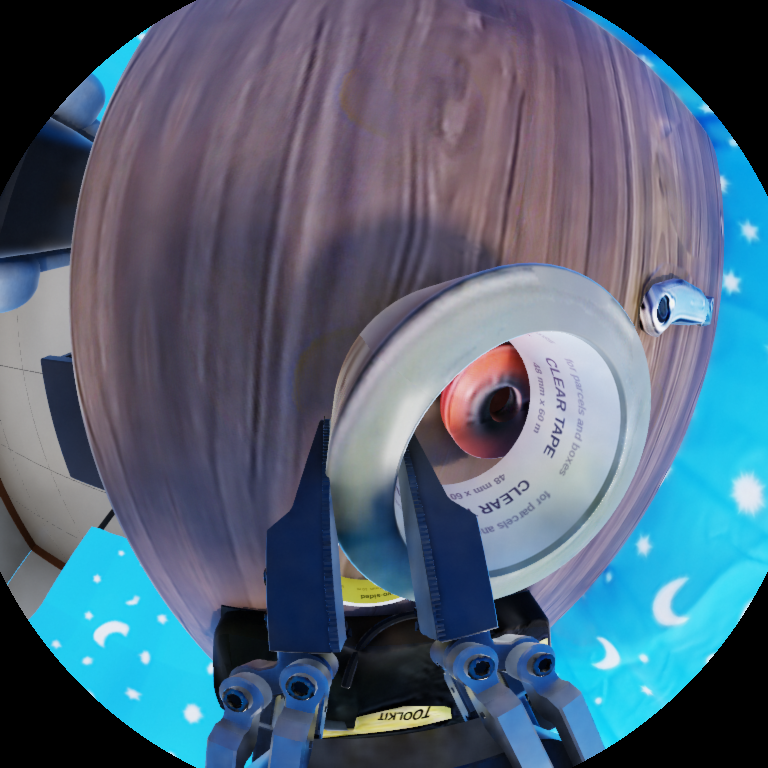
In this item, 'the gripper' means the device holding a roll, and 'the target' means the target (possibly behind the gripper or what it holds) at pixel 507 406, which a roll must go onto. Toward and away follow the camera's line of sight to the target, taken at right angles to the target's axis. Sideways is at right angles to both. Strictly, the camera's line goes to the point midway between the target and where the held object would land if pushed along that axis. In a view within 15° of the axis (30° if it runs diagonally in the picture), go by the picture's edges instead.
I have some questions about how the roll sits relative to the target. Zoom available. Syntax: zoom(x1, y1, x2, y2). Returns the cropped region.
zoom(260, 160, 660, 560)
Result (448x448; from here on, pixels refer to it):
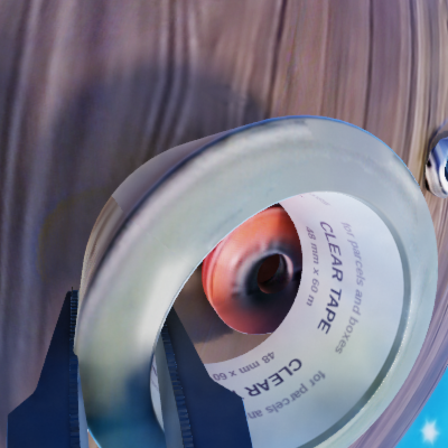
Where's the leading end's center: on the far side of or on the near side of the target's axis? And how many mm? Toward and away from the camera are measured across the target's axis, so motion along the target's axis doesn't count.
Near side, 27.7 mm
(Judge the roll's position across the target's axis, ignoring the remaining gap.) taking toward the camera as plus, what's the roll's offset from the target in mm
+27.7 mm
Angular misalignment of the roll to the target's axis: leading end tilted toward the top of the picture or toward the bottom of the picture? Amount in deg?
Down, 4 degrees
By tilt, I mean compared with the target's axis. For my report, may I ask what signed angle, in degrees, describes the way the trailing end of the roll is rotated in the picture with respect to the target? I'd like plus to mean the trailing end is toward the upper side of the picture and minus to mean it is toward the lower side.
+4°
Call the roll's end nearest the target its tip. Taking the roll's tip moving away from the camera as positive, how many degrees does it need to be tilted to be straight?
-4°
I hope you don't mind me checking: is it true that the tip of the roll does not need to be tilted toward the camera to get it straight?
No
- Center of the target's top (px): [277, 275]
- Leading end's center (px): [222, 280]
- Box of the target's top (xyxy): [211, 206, 331, 335]
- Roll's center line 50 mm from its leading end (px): [283, 332]
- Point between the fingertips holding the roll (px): [112, 290]
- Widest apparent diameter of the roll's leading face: 265 px
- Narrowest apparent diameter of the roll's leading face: 235 px
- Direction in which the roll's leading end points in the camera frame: [-0.13, -0.23, 0.97]
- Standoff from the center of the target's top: 8.8 mm
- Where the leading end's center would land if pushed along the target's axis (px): [215, 272]
